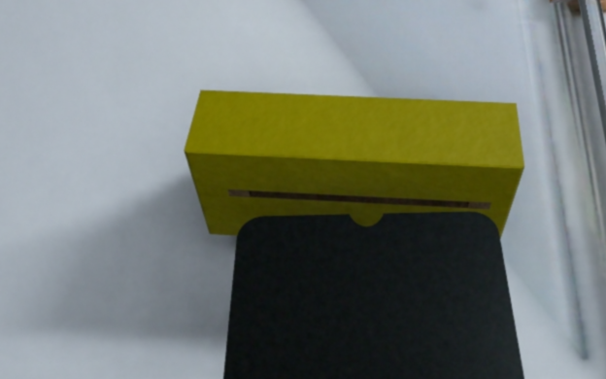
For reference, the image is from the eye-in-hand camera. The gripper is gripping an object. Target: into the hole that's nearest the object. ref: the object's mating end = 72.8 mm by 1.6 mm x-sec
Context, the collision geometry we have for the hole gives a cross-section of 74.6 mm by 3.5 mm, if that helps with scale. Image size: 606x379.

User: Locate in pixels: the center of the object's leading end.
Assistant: (366, 215)

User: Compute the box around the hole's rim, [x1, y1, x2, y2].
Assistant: [248, 190, 469, 207]

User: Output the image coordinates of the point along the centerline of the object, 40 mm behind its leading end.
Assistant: (371, 353)

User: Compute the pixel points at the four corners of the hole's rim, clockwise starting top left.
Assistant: (248, 190), (469, 202), (467, 207), (250, 196)

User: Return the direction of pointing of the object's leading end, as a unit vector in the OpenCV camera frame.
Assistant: [-0.01, -0.80, 0.60]

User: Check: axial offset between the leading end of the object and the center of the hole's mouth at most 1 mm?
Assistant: no

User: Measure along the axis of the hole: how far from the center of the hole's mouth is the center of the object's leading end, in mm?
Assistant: 25 mm

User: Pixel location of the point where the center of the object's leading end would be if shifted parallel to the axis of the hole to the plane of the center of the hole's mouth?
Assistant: (369, 147)

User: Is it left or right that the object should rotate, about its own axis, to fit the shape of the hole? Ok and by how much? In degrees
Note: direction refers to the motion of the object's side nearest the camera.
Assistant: right, 1.1°

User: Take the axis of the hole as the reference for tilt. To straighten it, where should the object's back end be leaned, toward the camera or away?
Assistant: It should be leaned toward the camera.

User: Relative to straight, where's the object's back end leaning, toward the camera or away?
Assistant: It's leaning away from the camera.

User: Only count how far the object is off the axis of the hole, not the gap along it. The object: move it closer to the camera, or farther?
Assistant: Farther

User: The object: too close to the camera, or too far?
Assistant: Too close

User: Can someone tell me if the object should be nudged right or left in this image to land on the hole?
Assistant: It should be nudged left.

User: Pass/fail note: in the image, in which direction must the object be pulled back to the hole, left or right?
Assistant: Left

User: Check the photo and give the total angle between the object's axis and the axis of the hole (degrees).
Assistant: 5.0°
